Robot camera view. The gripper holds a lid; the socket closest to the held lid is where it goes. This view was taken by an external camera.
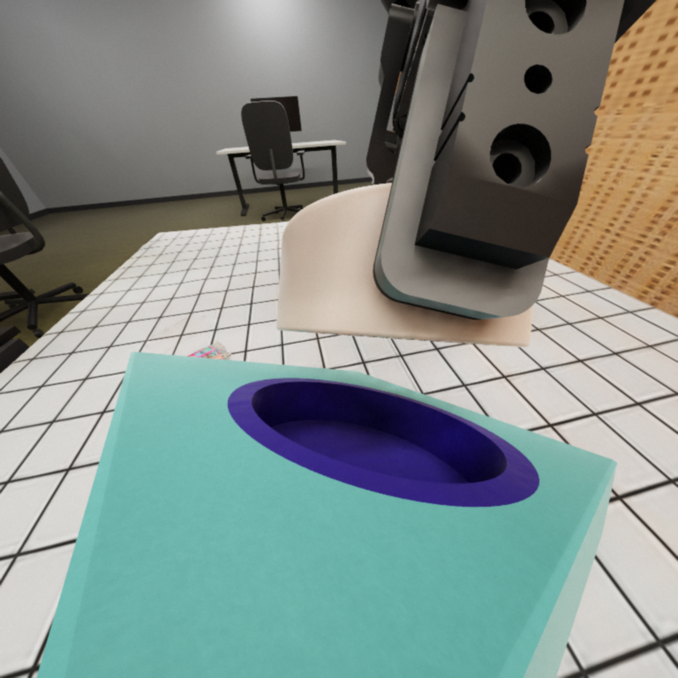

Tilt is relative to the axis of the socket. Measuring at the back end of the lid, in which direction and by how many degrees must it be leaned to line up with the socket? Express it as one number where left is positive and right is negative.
-7°
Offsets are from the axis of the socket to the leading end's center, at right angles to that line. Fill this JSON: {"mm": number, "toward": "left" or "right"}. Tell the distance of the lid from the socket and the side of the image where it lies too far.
{"mm": 1.3, "toward": "right"}
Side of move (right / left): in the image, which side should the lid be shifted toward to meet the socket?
Left
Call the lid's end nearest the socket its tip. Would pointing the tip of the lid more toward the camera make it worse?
No
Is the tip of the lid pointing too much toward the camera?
No
